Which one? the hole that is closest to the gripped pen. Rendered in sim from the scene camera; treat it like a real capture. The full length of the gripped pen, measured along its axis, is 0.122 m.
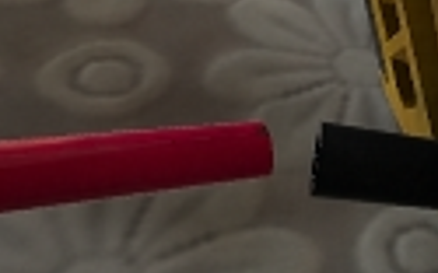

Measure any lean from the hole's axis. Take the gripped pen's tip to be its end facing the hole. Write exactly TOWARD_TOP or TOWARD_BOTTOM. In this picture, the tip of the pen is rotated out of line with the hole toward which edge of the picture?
TOWARD_TOP

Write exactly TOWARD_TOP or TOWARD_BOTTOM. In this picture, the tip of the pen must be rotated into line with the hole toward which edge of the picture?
TOWARD_BOTTOM

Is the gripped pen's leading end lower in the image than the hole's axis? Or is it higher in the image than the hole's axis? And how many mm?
0 mm

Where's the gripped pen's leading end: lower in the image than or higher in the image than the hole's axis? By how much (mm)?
0 mm

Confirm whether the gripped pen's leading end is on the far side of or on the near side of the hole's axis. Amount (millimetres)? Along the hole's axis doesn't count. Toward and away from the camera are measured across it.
Unclear from this view: somewhere between 23 mm to the near side and 4 mm to the far side. A closer look or another angle would help.

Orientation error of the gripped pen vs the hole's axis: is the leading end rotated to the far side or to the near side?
far side

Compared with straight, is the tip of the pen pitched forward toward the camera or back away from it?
The tip is pitched back away from the camera.
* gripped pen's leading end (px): (264, 149)
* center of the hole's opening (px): (315, 159)
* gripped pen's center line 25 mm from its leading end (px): (28, 174)
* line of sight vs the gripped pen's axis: 74°
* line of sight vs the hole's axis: 86°

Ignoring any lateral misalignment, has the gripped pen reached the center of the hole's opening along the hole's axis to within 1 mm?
no
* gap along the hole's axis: 7 mm
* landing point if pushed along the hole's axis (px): (315, 156)
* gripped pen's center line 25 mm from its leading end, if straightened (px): (42, 120)
